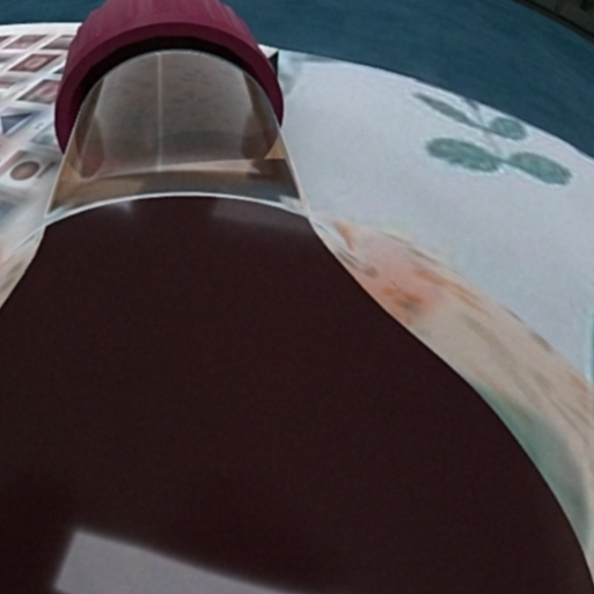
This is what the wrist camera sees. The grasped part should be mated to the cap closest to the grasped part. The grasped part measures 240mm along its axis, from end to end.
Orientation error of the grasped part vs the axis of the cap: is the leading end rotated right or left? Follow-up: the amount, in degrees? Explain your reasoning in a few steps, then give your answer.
Leading end at x=176, y=138
50 mm back along its center line: x=192, y=578
If it were straight, that would be at x=241, y=574
The difference has a component of 45.9 px left
At about 13.87 px/mm, that's 45.9 / 13.87 = 3.3 mm
Its back end leans asin(3.3 / 50) = 4° that way, so its leading end points right
Answer: Right, 4°
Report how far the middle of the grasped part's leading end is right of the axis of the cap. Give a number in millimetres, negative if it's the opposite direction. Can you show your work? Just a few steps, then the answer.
Leading end at x=176, y=138, cap at x=170, y=123
Gap along the axis ≈ 3.9 mm
Pushed straight in, it lands at x=173, y=122
Its miss has a component of 2.6 px right
Scale that way ≈ 7.56 px/mm
Offset = 2.6 / 7.56 = 0.3 mm
Answer: 0.3
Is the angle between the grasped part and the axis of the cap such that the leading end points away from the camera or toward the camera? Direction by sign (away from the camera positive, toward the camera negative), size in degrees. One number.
6
